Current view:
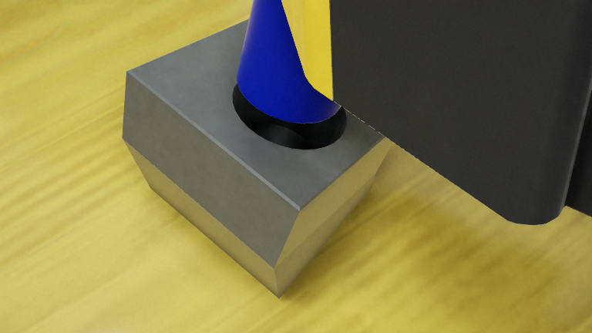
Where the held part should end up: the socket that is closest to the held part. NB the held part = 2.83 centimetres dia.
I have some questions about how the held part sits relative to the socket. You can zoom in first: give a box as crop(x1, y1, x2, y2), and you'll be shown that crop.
crop(180, 40, 380, 240)
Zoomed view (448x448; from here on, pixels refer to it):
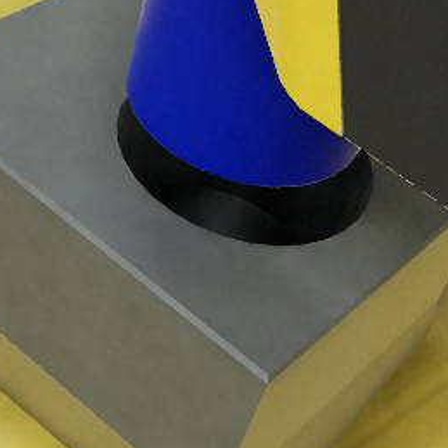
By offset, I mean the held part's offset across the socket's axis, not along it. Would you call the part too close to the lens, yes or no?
No
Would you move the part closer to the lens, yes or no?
Yes
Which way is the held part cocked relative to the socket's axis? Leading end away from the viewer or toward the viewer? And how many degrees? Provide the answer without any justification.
toward, 1°
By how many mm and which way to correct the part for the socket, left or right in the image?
1.9 mm right
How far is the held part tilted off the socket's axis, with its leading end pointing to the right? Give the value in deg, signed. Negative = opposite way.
1
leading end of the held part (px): (245, 107)
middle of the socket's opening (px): (247, 149)
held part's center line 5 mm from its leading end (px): (256, 73)
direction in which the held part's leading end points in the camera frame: [-0.25, 0.68, 0.69]
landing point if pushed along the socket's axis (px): (234, 139)
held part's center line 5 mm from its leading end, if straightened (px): (256, 74)
